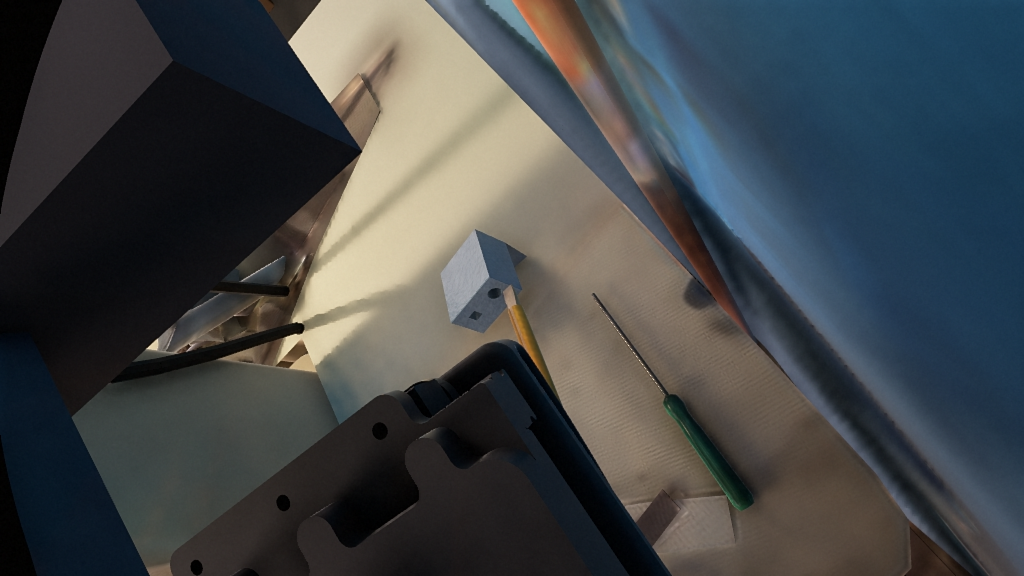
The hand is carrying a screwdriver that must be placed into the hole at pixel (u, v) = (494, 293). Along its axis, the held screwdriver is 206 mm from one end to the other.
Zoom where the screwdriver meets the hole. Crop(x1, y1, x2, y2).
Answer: crop(450, 250, 550, 350)
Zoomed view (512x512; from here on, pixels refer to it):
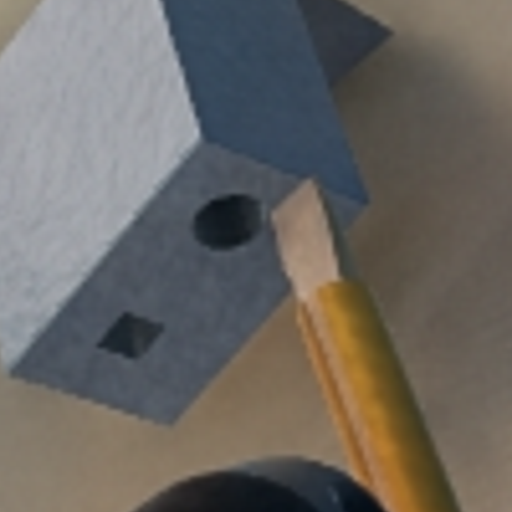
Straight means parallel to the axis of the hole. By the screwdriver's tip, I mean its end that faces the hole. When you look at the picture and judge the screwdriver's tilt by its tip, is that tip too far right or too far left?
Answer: The tip is too far left.
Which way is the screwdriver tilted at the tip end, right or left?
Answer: Left
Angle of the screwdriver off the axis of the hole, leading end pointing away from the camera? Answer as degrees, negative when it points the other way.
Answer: 0
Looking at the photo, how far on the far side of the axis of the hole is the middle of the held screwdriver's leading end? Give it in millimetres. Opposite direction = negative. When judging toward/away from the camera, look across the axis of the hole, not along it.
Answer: -2.8
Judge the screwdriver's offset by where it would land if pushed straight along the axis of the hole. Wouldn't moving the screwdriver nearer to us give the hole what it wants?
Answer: No
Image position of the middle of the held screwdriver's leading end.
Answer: [293, 196]
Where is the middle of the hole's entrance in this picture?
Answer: [229, 221]
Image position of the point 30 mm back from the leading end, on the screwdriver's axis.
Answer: [390, 419]
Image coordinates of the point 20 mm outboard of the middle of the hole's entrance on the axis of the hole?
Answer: [275, 370]
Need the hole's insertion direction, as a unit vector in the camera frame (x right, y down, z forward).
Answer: [-0.23, -0.67, 0.70]
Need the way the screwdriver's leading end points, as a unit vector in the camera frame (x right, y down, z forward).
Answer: [-0.29, -0.65, 0.70]
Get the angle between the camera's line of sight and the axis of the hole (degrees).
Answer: 45°
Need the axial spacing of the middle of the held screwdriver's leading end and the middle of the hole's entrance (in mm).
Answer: 2.1 mm
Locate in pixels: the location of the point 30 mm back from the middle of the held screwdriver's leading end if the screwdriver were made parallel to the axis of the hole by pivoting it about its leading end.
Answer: [370, 426]
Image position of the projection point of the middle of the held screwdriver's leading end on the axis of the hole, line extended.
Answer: [234, 236]
